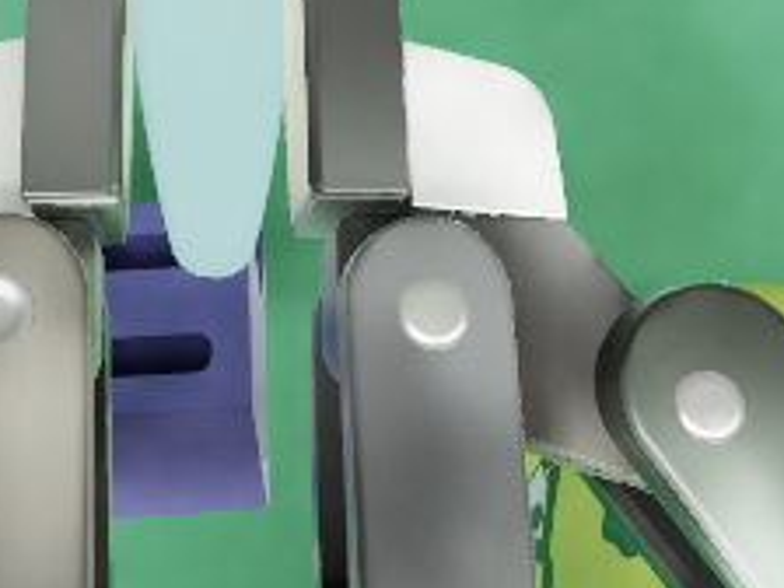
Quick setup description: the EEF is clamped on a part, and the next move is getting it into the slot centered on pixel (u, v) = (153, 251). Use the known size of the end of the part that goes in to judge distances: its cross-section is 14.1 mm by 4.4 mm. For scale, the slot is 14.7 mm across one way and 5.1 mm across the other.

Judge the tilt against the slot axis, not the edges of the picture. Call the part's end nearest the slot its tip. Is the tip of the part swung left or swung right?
It's swung left.

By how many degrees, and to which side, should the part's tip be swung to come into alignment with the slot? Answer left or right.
6 degrees, right

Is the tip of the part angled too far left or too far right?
Too far left

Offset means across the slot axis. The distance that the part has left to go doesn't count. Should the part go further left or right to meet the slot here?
left

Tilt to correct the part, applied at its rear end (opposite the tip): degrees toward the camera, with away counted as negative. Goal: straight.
4°

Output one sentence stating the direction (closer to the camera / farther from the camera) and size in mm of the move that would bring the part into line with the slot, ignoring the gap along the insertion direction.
Move it 7.6 mm farther from the camera.

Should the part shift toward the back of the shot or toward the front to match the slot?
Toward the back
